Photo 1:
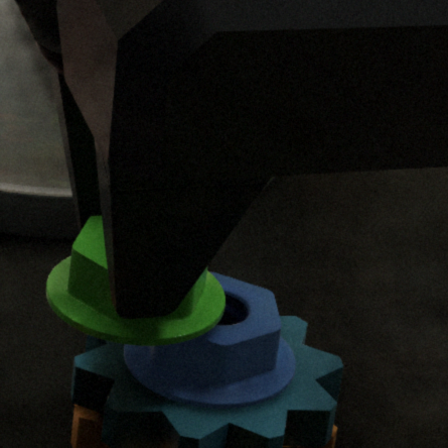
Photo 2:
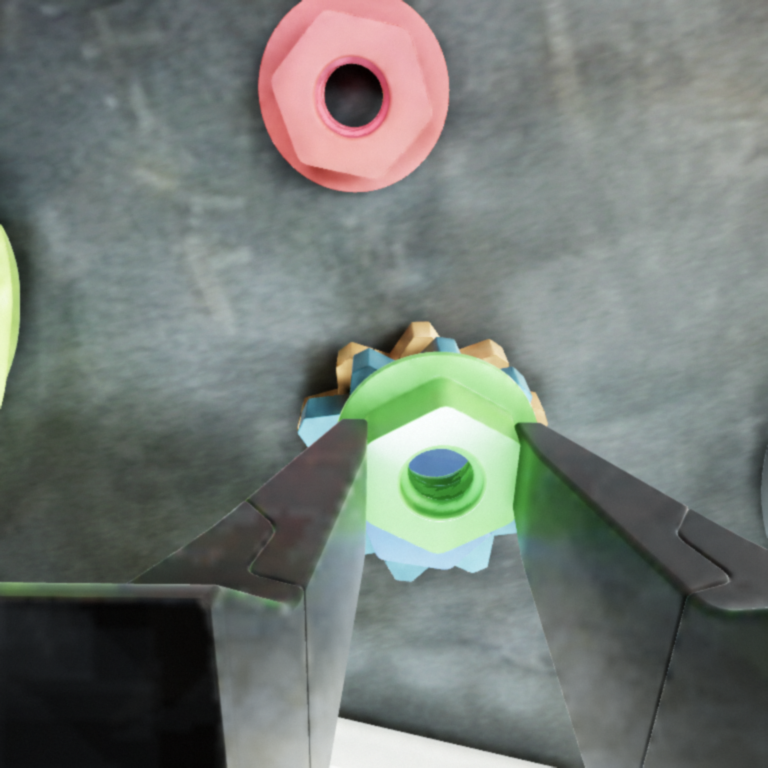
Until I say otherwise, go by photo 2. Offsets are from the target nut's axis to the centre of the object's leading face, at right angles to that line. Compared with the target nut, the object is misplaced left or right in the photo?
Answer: Right
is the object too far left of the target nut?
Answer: no
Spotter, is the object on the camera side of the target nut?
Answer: Yes
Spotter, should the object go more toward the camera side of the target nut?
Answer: No
